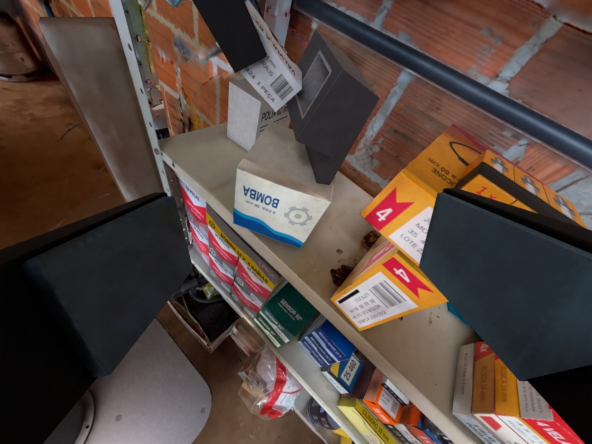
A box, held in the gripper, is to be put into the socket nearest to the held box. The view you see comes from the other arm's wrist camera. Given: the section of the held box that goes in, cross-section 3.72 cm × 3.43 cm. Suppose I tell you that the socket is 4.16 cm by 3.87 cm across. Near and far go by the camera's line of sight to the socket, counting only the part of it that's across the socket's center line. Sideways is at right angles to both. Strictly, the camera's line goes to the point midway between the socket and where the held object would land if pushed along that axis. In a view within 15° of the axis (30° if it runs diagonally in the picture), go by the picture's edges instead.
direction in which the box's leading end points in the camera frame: [0.63, 0.44, 0.65]
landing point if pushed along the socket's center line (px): (295, 96)
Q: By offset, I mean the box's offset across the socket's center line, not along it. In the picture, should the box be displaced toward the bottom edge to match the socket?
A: No
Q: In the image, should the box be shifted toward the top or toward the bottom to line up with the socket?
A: Toward the top
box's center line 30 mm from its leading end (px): (267, 65)
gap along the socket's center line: 7.9 mm
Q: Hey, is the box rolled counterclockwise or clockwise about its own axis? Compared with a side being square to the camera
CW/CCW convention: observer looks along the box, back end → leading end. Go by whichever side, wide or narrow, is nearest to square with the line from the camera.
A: clockwise
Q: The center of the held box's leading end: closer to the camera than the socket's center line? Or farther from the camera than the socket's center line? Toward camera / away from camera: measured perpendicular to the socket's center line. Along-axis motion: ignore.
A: farther
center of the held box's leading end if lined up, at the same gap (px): (303, 80)
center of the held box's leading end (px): (288, 92)
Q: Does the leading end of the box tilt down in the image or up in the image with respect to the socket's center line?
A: down
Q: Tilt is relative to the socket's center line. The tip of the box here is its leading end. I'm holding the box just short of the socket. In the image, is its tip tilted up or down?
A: Down
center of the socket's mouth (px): (311, 84)
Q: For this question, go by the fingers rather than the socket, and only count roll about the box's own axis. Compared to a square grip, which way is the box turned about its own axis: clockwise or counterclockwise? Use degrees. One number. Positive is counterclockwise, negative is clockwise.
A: -1
